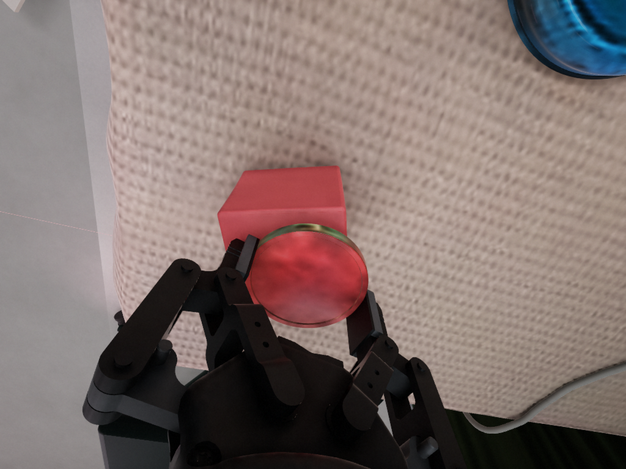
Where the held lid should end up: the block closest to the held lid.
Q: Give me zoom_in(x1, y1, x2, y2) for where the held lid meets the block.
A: zoom_in(180, 179, 470, 469)
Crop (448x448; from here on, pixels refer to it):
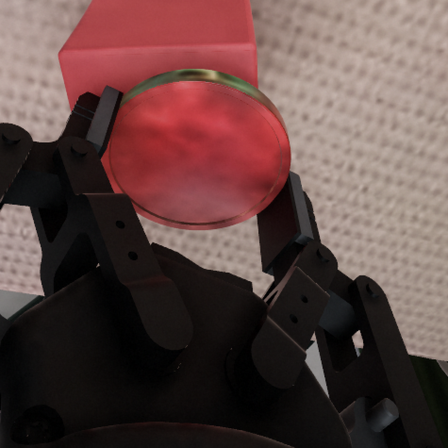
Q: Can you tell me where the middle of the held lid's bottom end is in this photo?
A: (196,148)
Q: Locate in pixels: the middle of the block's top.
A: (166,132)
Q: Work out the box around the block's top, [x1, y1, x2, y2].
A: [55, 41, 260, 207]
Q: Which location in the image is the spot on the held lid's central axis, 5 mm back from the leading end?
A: (195,157)
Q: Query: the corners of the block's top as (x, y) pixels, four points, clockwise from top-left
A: (55,52), (257,41), (260,200), (91,207)
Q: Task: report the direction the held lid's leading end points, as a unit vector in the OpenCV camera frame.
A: [0.03, -0.51, 0.86]
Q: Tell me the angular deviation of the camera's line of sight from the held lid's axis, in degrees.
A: 38
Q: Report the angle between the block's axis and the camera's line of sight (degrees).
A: 36
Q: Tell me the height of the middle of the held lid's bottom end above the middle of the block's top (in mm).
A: 2.3
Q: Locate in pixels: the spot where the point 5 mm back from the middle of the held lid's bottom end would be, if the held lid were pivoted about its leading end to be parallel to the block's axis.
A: (195,156)
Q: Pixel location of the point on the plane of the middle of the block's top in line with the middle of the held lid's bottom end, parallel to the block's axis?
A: (196,145)
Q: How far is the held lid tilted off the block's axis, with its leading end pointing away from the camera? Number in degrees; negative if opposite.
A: -1
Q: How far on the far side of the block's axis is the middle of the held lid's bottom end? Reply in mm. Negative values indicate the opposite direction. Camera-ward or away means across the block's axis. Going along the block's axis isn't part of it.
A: +4.6
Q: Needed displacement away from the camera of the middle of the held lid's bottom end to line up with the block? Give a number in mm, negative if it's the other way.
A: -4.6
